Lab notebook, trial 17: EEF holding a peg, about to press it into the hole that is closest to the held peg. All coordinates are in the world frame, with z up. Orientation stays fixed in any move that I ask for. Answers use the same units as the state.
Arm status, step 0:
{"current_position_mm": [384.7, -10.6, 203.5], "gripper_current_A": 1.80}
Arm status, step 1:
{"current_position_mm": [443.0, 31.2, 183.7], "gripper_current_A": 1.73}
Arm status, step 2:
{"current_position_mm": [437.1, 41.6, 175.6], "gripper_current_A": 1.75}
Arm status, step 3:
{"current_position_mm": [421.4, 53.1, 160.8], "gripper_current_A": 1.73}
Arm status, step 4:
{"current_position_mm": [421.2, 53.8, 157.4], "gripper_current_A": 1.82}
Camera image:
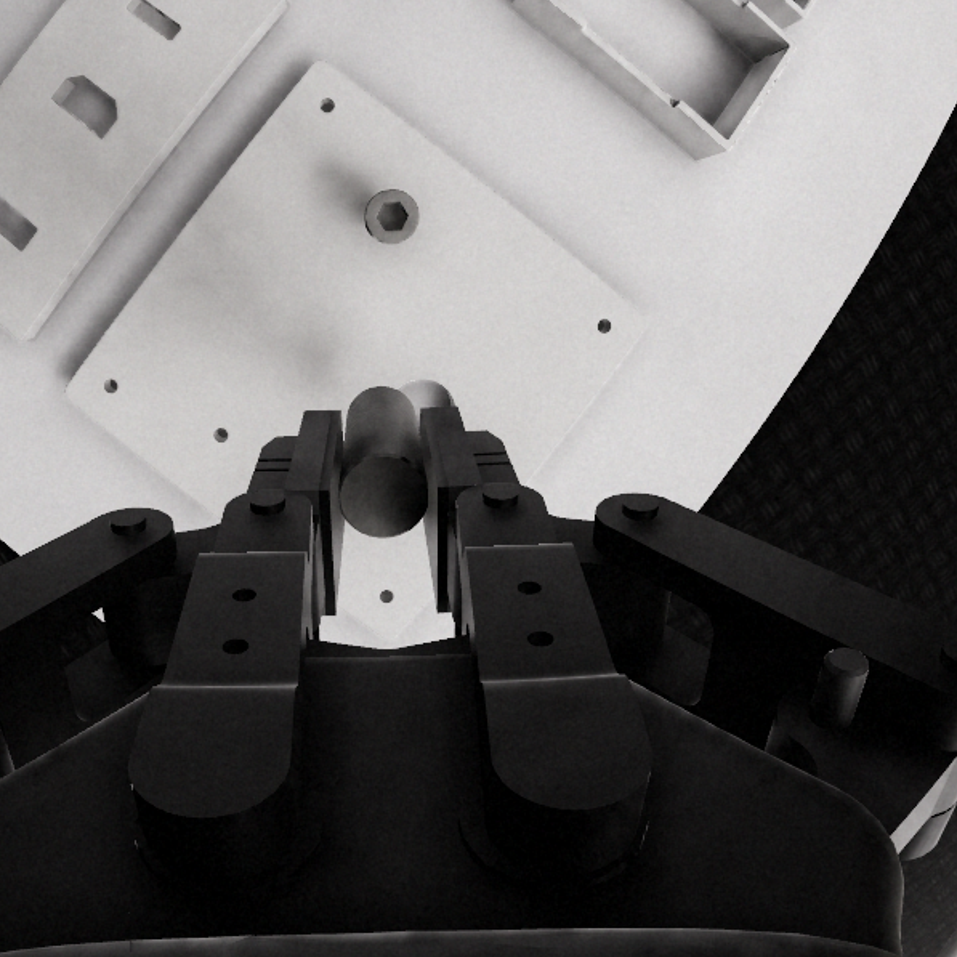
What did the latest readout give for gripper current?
1.82 A
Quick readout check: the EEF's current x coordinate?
421.2 mm
